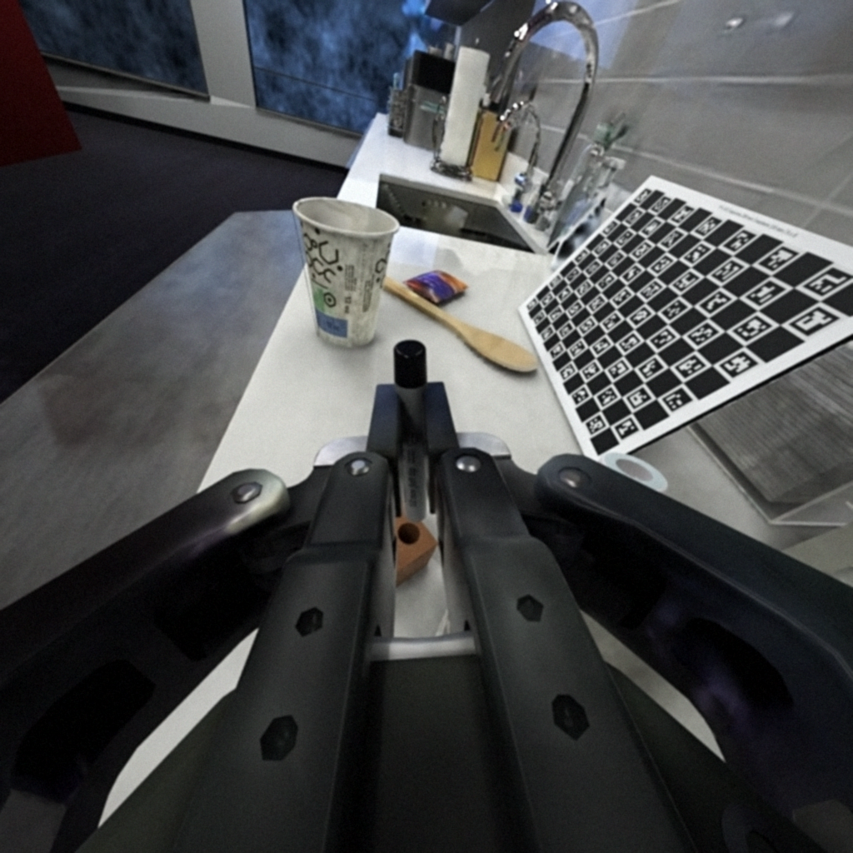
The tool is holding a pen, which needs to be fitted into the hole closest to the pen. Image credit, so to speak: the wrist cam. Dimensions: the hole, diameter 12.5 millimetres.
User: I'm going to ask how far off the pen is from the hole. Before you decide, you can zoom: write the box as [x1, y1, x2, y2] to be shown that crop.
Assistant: [340, 460, 470, 590]
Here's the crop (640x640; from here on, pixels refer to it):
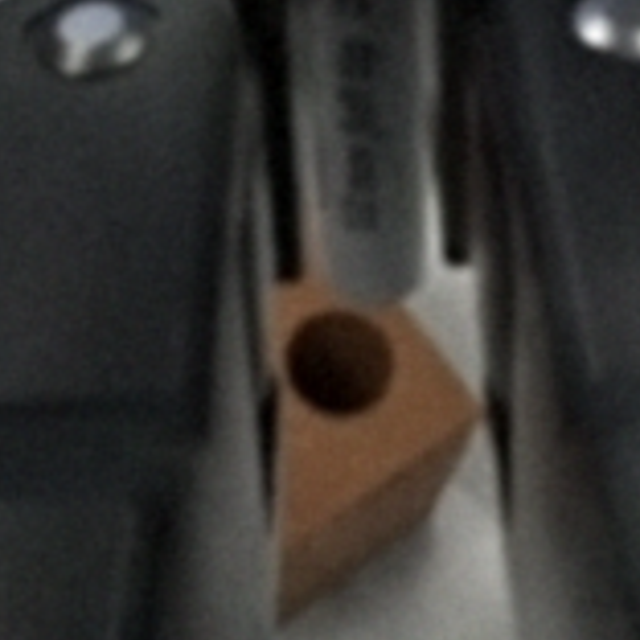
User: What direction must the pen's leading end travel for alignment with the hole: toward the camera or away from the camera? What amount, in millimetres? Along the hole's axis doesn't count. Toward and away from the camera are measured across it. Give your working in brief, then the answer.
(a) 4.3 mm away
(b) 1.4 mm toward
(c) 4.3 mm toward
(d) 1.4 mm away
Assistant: Bottom at x=373, y=255, hole at x=339, y=361
Gap along the axis ≈ 31.3 mm
Pushed straight in, it lands at x=323, y=395
Its miss has a component of 36.8 px toward the camera
Scale that way ≈ 8.61 px/mm
Offset = 36.8 / 8.61 = 4.3 mm
Answer: a
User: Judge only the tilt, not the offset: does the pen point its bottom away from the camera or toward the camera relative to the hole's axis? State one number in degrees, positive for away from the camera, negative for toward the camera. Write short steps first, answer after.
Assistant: Bottom at x=373, y=255
30 mm back along its center line: x=366, y=73
If it were straight, that would be at x=436, y=75
The difference has a component of 17.5 px toward the camera
At about 9.94 px/mm, that's 17.5 / 9.94 = 1.8 mm
Its top leans asin(1.8 / 30) = 3° that way, so its bottom points away from the camera
Answer: +3
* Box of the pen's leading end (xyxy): [315, 204, 430, 308]
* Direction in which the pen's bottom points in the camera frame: [-0.01, 0.69, 0.72]
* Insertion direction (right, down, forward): [-0.20, 0.68, 0.71]
